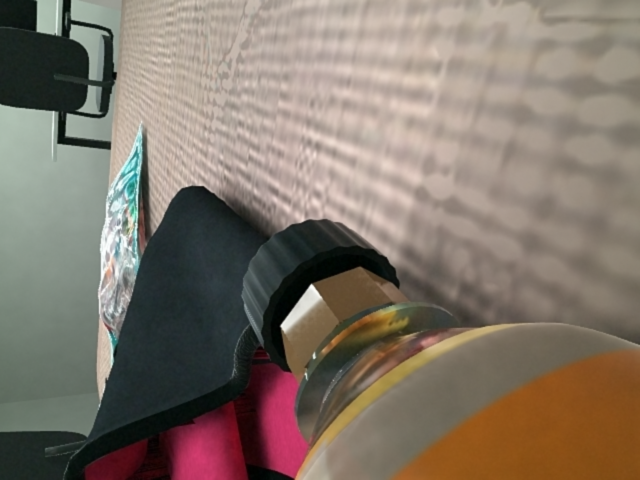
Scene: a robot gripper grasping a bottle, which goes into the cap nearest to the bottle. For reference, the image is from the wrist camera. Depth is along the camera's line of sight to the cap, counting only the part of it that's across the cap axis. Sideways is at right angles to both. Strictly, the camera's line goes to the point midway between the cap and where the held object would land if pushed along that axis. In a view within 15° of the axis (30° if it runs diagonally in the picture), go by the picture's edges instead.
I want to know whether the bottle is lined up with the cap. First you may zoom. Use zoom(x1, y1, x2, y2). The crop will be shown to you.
zoom(200, 130, 550, 480)
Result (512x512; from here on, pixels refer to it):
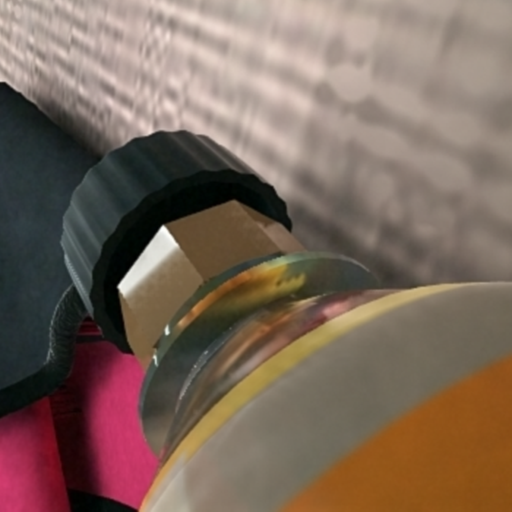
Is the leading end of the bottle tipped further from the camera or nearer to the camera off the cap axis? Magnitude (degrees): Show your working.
Leading end at (205,282)
30 mm back along its center line: (333,458)
If it were straight, that would be at (338,446)
The difference has a component of 6.2 px further from the camera
At about 5.09 px/mm, that's 6.2 / 5.09 = 1.2 mm
Its back end leans asin(1.2 / 30) = 2° that way, so its leading end points nearer to the camera
So: nearer, 2°
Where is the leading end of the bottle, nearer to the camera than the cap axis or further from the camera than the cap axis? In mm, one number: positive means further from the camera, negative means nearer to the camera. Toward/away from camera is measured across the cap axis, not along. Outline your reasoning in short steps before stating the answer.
Leading end at (205,282), cap at (197,269)
Gap along the axis ≈ 2.7 mm
Pushed straight in, it lands at (196,271)
Its miss has a component of 1.0 px further from the camera
Scale that way ≈ 5.14 px/mm
Offset = 1.0 / 5.14 = 0.2 mm
So: 0.2
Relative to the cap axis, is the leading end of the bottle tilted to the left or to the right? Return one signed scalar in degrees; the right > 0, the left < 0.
2
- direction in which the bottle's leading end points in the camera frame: [-0.41, -0.48, 0.78]
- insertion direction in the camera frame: [-0.42, -0.43, 0.80]
